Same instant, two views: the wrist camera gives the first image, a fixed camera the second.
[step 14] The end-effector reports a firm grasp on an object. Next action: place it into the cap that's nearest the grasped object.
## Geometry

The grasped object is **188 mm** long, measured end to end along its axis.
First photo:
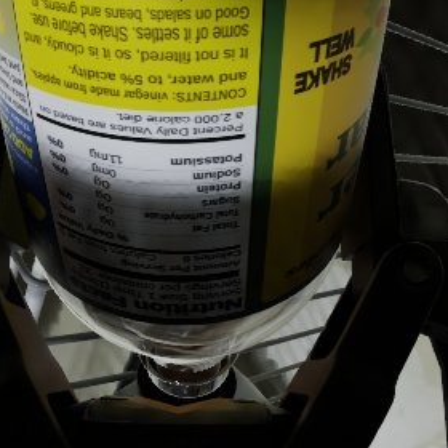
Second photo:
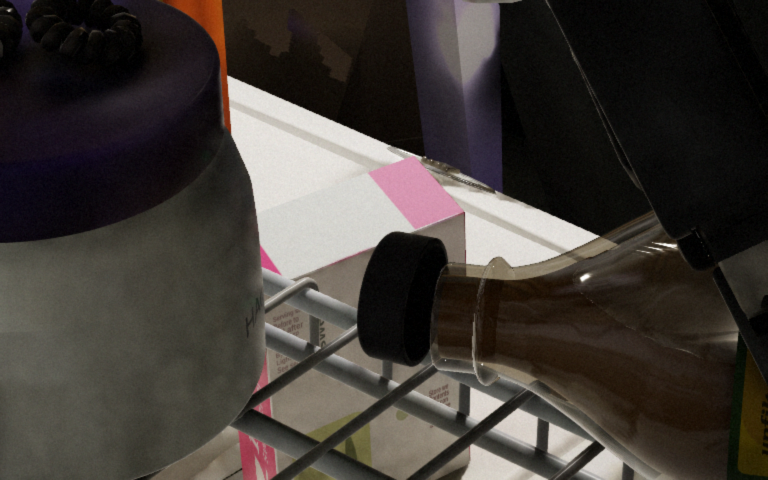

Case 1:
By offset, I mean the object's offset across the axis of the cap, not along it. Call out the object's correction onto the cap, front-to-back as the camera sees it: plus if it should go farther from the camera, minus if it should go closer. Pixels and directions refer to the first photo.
-2 mm

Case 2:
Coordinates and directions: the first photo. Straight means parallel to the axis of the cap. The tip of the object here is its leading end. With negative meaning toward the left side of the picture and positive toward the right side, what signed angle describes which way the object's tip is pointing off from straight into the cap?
+6°

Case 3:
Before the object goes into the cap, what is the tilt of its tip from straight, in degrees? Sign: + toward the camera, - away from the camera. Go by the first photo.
-7°

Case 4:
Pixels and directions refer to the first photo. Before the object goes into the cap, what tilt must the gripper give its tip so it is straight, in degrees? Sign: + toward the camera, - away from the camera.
+7°

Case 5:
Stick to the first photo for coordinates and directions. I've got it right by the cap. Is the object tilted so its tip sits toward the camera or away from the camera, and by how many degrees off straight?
Tip away from the camera, 7°
